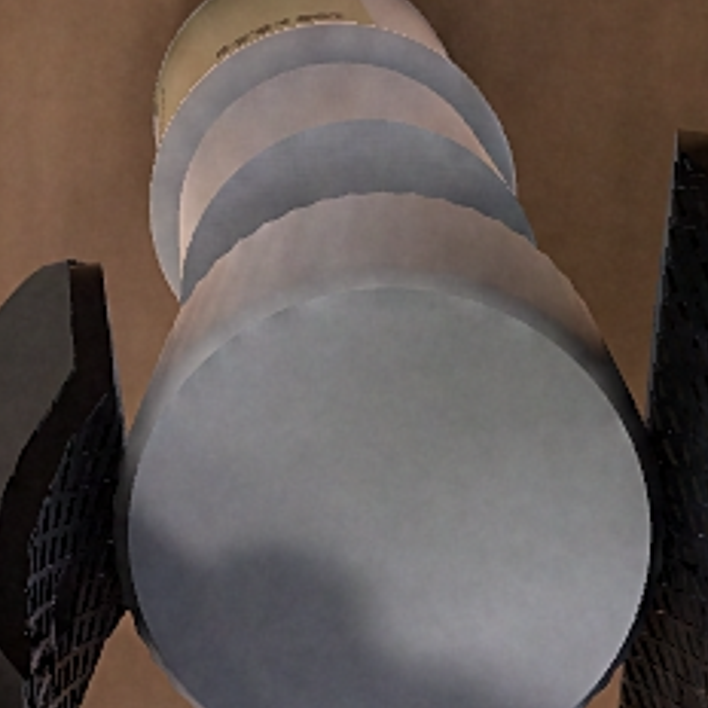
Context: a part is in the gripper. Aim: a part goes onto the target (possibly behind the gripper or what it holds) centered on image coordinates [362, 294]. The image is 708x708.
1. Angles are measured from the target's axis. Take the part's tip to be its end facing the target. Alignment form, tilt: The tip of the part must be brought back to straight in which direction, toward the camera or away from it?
The tip must be brought back 7° toward the camera.

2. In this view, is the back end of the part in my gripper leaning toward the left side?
Yes

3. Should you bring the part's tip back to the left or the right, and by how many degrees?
The left, 5°

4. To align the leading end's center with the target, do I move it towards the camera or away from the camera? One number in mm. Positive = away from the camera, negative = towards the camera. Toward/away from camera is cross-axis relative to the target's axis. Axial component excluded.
-3.8

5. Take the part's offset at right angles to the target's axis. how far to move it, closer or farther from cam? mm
closer, 3.8 mm
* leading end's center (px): (384, 417)
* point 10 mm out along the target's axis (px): (375, 337)
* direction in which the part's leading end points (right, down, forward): [0.01, -0.18, 0.98]
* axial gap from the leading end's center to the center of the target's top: 17.0 mm
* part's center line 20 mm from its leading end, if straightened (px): (419, 541)
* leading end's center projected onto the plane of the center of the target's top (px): (361, 337)
